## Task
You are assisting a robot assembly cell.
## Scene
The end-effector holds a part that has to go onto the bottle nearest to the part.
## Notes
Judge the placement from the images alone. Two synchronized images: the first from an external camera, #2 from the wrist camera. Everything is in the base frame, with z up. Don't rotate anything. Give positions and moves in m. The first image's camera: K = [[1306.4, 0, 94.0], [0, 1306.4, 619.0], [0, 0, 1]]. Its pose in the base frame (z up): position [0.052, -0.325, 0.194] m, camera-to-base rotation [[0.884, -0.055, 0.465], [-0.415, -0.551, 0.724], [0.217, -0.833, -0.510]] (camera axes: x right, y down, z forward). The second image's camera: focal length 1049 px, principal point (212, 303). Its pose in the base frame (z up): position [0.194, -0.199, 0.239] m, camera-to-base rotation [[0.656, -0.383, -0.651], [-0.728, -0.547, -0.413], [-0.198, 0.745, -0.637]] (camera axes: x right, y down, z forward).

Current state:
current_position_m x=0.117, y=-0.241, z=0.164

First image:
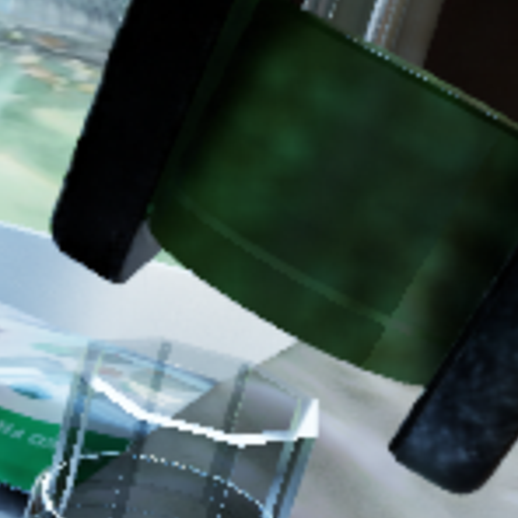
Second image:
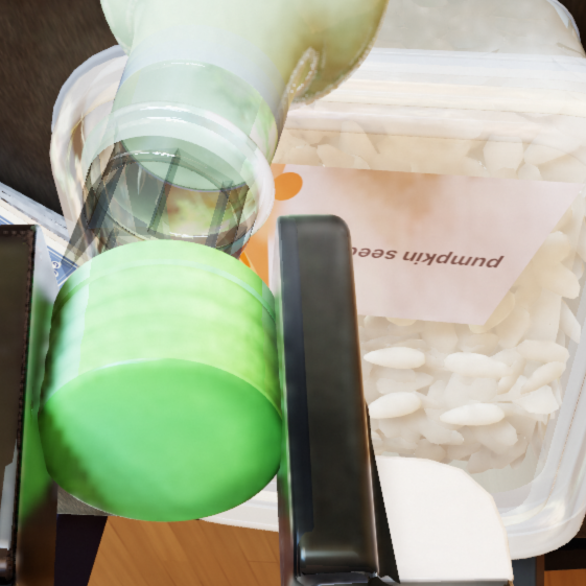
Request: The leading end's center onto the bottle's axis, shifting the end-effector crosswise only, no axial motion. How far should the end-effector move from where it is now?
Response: x=-0.005, y=0.002, z=0.000
